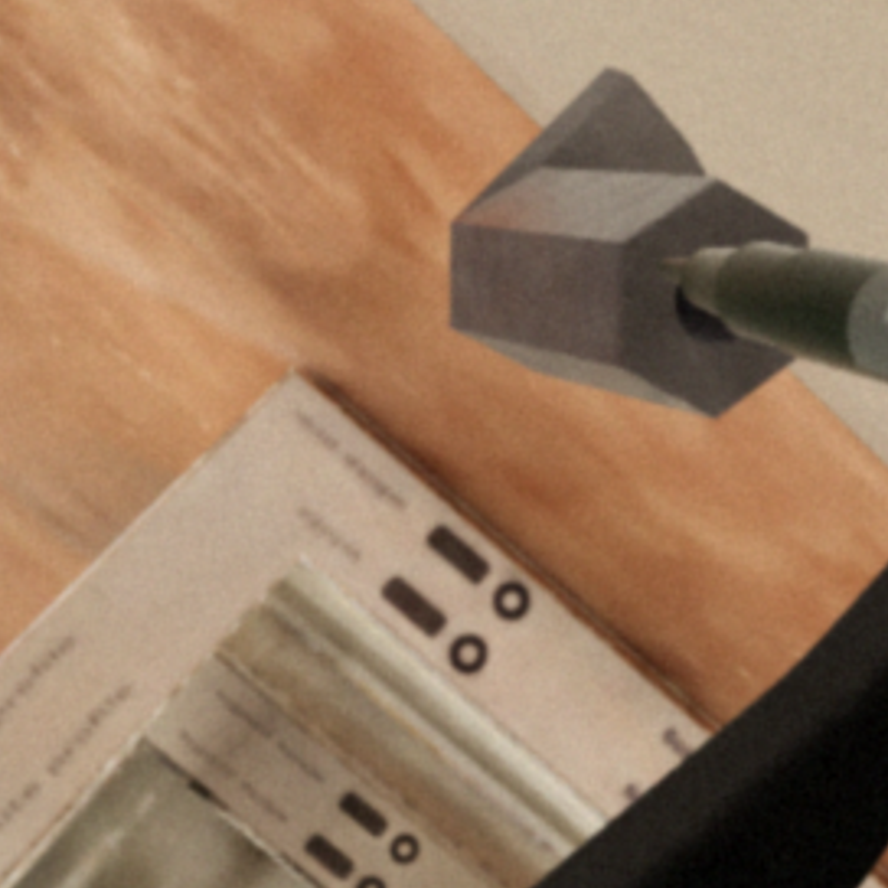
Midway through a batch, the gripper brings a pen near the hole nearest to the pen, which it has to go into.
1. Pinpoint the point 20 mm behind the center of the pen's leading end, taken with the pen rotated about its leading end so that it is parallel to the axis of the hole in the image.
[749, 278]
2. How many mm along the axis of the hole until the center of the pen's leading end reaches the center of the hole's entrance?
4.4 mm
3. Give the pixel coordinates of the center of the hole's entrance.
[718, 298]
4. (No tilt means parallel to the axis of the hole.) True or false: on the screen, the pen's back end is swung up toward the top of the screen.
False
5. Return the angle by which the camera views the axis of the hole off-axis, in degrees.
27.2 degrees
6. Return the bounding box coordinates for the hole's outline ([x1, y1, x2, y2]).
[675, 251, 760, 345]
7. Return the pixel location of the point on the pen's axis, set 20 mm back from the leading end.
[744, 286]
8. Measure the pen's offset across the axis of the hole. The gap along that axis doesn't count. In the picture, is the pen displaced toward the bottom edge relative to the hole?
No
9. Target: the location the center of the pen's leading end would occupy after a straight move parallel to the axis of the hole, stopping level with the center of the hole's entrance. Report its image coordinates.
[642, 263]
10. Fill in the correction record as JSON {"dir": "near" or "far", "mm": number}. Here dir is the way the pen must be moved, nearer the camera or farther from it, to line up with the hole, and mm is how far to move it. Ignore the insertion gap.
{"dir": "far", "mm": 9.7}
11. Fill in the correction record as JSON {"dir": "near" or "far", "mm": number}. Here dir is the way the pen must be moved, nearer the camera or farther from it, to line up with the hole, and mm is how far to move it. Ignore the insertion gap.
{"dir": "far", "mm": 9.7}
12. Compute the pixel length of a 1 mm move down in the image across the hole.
9.3
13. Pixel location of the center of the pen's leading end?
[659, 265]
